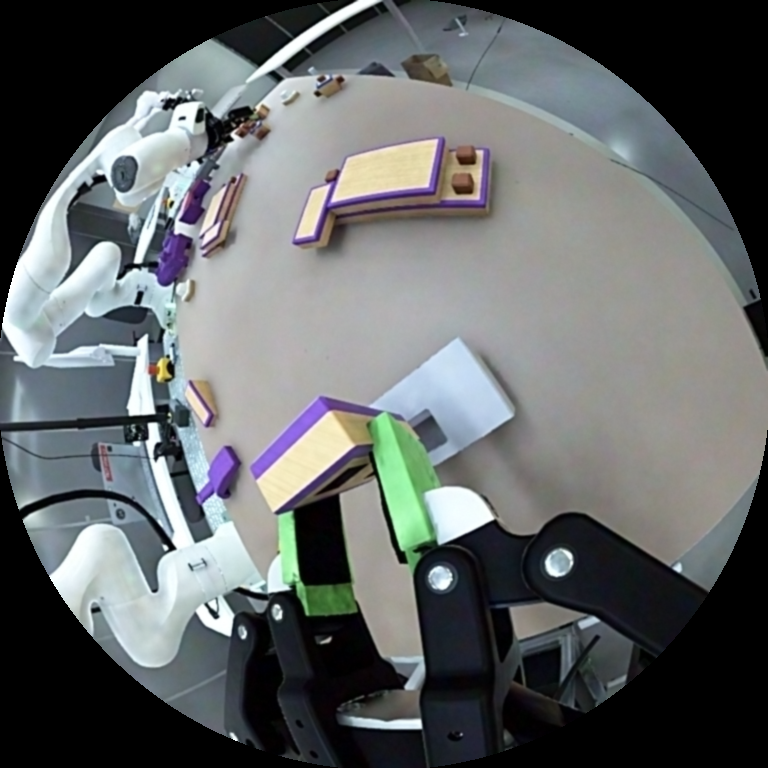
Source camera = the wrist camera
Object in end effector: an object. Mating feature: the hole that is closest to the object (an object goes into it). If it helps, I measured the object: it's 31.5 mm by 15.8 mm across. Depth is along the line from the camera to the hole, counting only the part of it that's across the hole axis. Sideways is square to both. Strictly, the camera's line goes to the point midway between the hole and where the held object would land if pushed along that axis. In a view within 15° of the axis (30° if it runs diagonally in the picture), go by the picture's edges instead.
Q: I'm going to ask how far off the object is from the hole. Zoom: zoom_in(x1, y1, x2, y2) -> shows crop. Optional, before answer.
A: zoom_in(280, 320, 580, 620)
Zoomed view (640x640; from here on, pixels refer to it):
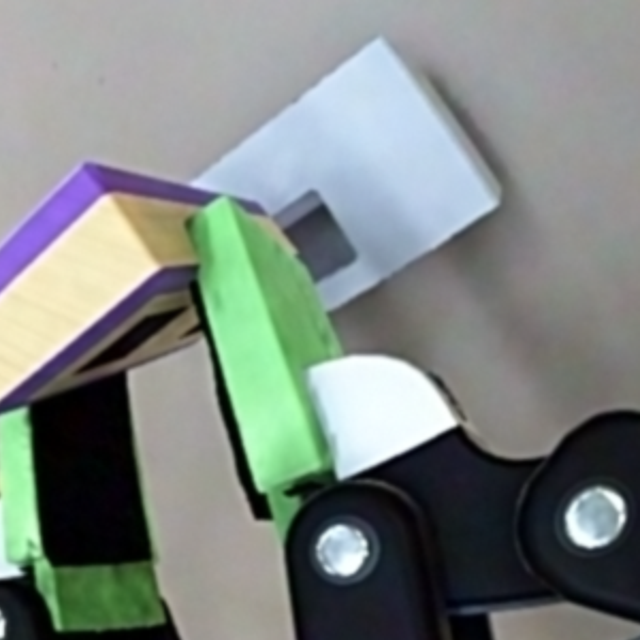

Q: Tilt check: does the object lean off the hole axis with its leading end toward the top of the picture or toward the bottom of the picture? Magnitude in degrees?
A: down, 4 degrees

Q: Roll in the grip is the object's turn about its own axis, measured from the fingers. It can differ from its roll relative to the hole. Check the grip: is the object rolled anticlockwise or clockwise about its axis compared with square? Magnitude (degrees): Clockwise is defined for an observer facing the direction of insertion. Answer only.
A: anticlockwise, 9 degrees

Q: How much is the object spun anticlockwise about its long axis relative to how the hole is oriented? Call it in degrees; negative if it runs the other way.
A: 8

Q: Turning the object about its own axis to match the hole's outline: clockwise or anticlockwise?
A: clockwise

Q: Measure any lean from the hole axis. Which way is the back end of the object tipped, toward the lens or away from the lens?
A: Toward the lens

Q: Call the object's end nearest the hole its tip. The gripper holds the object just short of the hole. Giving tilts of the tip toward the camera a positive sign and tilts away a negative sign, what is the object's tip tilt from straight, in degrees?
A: -11°

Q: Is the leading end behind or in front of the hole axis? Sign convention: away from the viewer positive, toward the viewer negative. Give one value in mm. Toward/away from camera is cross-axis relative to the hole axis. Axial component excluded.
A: 6.6

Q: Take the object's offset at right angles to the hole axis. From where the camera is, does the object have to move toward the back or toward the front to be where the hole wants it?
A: front
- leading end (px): (223, 275)
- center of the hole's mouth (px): (276, 262)
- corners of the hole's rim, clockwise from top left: (202, 263), (314, 186), (360, 258), (241, 329)
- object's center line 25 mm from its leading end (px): (173, 282)
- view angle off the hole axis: 25 degrees
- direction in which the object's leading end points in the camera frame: [0.34, 0.17, 0.92]
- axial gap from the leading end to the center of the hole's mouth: 12.6 mm
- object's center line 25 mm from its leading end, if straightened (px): (155, 302)
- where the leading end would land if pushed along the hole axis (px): (249, 264)
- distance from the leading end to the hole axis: 6.9 mm
